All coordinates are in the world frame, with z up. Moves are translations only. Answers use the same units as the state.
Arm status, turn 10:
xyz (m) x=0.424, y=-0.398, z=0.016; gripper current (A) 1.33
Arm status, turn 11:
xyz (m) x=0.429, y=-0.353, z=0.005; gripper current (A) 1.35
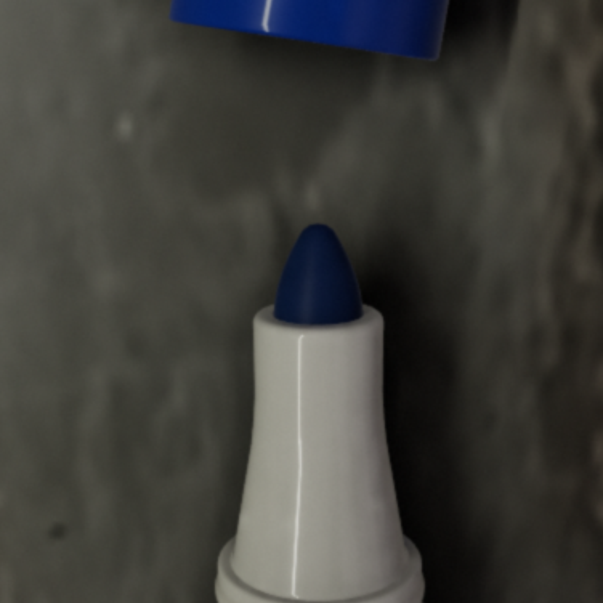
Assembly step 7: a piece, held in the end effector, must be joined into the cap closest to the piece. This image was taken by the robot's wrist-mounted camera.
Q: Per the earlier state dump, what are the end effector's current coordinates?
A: x=0.429, y=-0.353, z=0.005

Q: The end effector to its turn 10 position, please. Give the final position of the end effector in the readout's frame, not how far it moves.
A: x=0.424, y=-0.398, z=0.016
